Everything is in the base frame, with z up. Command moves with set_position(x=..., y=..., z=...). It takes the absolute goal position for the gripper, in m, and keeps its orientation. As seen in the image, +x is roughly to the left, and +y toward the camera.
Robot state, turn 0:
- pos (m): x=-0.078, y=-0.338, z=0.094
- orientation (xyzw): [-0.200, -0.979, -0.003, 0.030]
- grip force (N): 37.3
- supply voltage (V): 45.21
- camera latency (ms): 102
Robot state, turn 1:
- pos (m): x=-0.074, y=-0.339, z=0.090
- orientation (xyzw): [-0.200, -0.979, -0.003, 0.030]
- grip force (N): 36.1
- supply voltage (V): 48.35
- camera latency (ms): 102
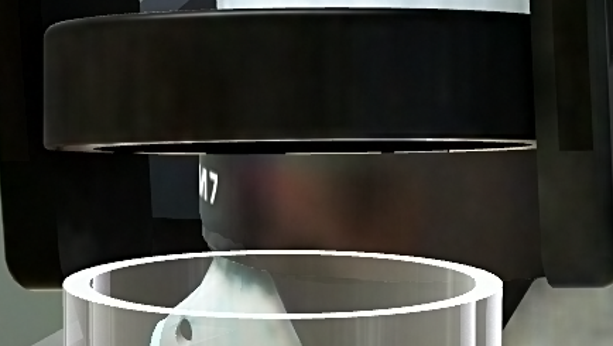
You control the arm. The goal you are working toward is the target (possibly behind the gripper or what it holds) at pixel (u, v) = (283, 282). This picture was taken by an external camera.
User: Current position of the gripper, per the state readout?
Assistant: x=-0.074, y=-0.339, z=0.090

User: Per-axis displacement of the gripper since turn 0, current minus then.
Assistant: x=0.004, y=-0.001, z=-0.004

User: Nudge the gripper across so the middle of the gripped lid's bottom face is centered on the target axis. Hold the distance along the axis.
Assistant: set_position(x=-0.071, y=-0.333, z=0.090)
